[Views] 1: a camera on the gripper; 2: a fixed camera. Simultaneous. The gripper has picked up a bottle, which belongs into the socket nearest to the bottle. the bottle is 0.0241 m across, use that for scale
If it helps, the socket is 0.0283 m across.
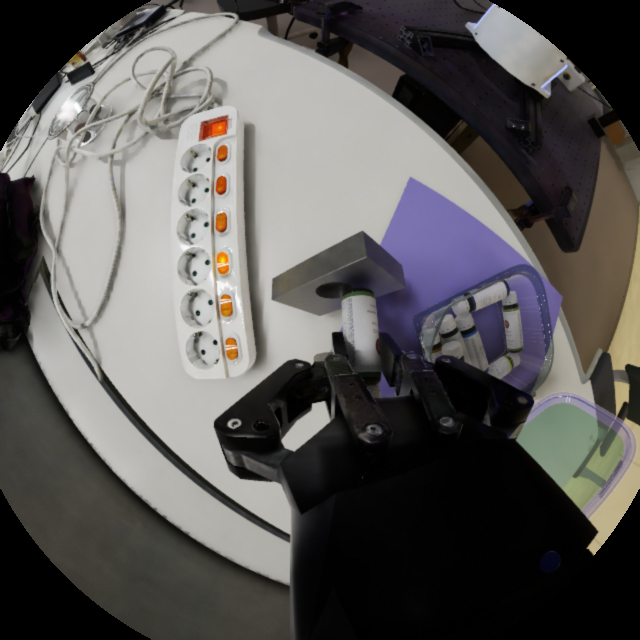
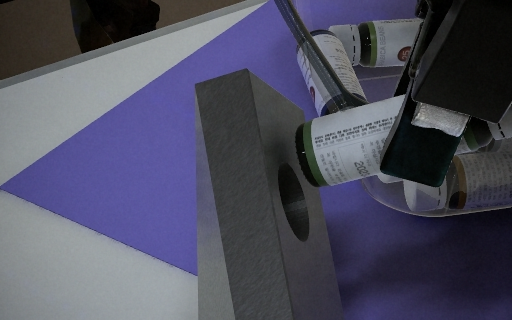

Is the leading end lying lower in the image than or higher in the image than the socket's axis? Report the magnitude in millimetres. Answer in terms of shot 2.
higher, 14.0 mm

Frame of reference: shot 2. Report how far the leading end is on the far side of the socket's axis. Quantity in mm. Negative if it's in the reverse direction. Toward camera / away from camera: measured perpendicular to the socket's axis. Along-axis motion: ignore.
+10.2

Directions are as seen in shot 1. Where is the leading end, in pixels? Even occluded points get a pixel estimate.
[357, 293]

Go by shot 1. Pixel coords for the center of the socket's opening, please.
[334, 290]

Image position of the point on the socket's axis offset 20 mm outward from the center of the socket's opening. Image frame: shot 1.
[336, 316]

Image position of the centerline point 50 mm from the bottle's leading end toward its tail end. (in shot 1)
[362, 363]

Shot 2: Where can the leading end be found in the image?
[305, 156]

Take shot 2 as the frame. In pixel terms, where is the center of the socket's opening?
[294, 201]

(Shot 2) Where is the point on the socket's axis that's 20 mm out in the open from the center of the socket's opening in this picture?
[349, 186]

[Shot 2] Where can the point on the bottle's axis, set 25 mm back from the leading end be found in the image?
[373, 139]

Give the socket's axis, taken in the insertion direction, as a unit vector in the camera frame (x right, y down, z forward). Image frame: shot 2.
[-0.92, 0.26, 0.30]

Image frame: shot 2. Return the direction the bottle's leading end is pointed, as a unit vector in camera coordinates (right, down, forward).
[-0.92, 0.24, 0.31]

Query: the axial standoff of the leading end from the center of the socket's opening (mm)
5.2 mm

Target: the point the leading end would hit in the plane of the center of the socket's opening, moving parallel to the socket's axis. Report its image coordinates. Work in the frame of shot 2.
[291, 160]

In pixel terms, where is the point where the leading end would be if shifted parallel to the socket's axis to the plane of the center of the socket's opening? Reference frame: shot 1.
[357, 286]

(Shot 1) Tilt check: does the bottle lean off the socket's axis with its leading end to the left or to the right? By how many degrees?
right, 1 degree

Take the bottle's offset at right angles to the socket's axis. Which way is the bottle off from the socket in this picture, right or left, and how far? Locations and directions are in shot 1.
Right, 16.7 mm

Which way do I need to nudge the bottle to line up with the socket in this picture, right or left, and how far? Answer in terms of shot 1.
Left, 16.7 mm
